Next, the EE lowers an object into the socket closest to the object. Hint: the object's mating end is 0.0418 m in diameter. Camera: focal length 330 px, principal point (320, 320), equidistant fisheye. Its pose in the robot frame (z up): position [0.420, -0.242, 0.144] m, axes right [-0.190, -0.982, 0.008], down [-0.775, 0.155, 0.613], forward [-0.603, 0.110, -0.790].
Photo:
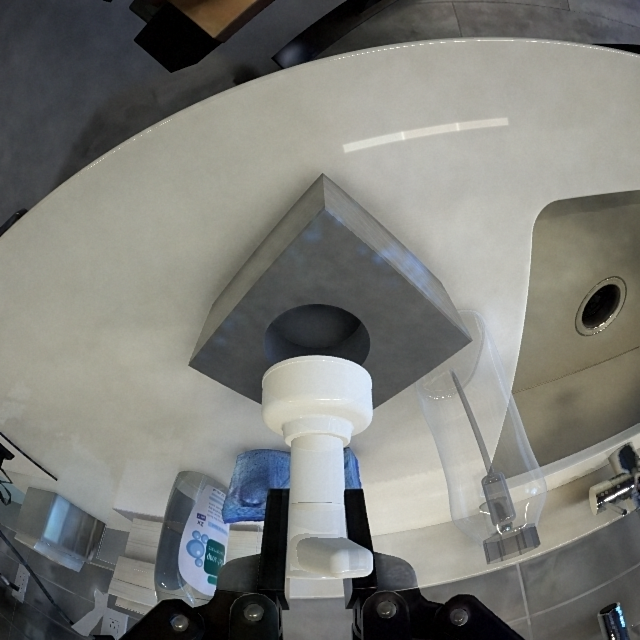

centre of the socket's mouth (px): (316, 348)
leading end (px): (316, 385)
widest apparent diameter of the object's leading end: 109 px
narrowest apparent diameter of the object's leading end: 52 px
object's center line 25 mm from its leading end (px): (316, 447)
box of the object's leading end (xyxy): [262, 355, 371, 407]
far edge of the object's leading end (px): (317, 407)
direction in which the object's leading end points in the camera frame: [0.00, -0.77, 0.64]
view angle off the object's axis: 62 deg

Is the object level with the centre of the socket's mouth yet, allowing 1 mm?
no
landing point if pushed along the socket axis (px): (316, 361)
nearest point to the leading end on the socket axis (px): (316, 371)

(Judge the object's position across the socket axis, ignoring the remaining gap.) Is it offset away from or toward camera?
Away

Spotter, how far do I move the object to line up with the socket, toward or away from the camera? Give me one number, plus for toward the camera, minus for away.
+8 mm

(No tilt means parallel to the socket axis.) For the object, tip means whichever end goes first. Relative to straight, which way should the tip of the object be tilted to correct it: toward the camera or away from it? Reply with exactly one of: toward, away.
away

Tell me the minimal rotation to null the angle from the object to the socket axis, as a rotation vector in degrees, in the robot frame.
[3, 12, 0]

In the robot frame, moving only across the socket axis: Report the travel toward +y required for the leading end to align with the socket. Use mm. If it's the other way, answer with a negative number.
-1

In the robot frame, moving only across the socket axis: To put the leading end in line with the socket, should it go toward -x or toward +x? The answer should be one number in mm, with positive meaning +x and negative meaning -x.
+7

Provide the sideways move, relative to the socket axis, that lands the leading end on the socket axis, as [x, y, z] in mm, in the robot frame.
[7.4, -1.4, 0.0]
